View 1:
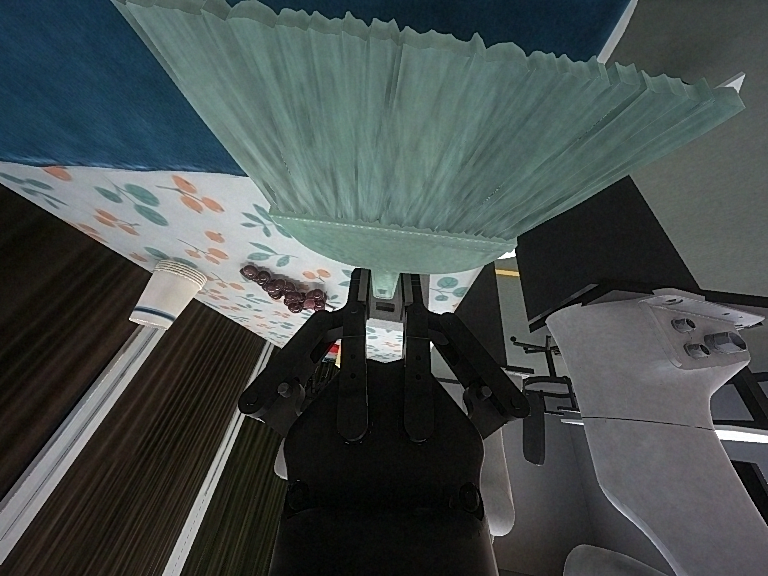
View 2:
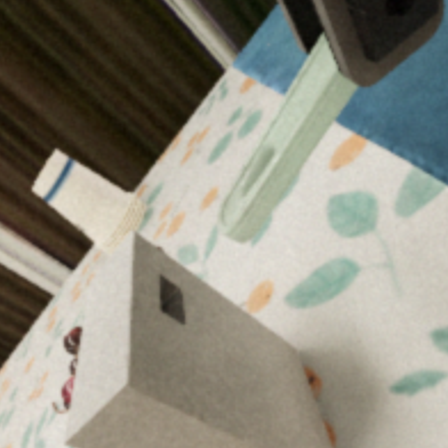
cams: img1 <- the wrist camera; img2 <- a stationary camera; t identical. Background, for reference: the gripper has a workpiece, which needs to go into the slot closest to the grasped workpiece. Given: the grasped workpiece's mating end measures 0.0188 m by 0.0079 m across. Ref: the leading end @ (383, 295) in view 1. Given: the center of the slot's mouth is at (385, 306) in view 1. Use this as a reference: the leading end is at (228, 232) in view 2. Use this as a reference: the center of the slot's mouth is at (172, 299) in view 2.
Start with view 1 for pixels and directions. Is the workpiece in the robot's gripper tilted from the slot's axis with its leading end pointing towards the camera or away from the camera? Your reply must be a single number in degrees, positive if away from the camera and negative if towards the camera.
11

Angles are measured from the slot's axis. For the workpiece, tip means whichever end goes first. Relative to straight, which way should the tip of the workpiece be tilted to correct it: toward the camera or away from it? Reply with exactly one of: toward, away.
toward

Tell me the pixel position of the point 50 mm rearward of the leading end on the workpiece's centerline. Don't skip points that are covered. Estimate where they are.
(386, 278)

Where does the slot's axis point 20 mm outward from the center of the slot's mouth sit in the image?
(386, 298)

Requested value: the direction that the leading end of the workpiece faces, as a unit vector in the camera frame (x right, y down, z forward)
[-0.05, 0.29, 0.95]

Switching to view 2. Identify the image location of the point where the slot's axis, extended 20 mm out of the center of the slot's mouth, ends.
(213, 257)

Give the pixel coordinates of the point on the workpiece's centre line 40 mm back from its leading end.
(311, 107)

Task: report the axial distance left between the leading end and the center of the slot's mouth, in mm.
28 mm

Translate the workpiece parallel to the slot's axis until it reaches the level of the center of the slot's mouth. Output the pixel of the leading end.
(171, 291)

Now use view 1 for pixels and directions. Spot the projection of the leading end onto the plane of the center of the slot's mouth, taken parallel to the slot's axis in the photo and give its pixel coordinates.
(381, 306)

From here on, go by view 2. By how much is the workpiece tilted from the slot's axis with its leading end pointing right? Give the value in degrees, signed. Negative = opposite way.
10

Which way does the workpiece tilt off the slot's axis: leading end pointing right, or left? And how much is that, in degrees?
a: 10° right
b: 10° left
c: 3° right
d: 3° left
a
